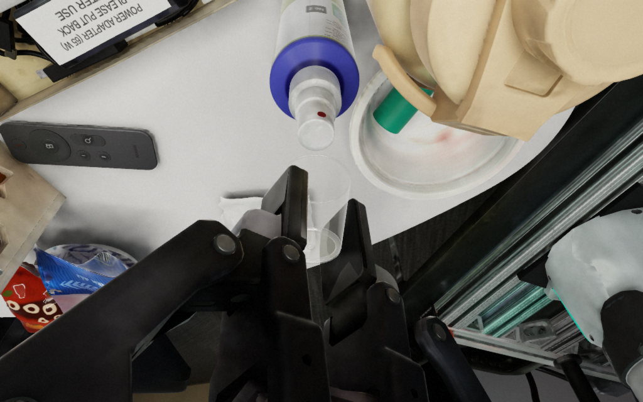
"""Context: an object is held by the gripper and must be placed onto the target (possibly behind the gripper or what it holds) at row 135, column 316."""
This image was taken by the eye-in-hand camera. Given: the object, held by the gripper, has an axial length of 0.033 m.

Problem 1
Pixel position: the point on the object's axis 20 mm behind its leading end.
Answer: [313, 218]

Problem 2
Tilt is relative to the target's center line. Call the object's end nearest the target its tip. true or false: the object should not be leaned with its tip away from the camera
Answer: false

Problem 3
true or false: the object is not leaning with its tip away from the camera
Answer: true

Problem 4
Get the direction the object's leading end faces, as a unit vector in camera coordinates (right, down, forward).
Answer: [0.05, -0.74, 0.67]

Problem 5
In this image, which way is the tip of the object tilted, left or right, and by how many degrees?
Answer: Right, 4.7 degrees

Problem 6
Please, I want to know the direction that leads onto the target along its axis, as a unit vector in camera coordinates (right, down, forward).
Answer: [-0.03, -0.67, 0.75]

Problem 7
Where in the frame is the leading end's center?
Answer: [316, 179]

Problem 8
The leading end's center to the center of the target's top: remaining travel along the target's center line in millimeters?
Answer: 34.9 mm

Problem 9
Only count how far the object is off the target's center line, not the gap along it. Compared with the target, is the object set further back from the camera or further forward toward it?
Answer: Further forward

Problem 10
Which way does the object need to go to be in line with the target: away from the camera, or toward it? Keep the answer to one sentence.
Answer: It needs to go away from the camera.

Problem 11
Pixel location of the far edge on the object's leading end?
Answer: [317, 202]

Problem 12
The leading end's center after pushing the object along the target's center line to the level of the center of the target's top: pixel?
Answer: [315, 132]
